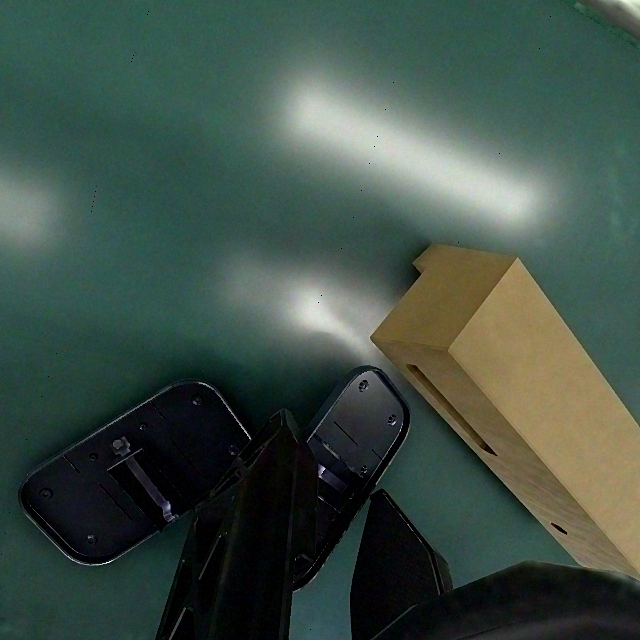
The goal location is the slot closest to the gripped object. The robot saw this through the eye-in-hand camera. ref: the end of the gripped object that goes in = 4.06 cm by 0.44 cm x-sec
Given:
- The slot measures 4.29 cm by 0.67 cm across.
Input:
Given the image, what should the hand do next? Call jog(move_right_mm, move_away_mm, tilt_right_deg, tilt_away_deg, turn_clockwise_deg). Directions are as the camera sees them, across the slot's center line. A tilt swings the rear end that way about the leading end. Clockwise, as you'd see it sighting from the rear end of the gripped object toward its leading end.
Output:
jog(18.6, -8.7, -3, 0, -20)
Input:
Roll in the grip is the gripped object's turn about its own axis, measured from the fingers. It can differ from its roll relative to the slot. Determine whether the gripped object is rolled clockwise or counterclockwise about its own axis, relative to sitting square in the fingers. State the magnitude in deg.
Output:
21 degrees clockwise
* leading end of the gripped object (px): (392, 386)
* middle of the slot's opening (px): (451, 411)
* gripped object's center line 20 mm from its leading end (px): (357, 437)
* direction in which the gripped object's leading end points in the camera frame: [0.59, -0.76, 0.27]
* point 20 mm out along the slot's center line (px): (412, 465)
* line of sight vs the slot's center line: 74 degrees
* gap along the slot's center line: 2.8 mm
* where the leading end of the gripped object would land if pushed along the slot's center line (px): (397, 379)
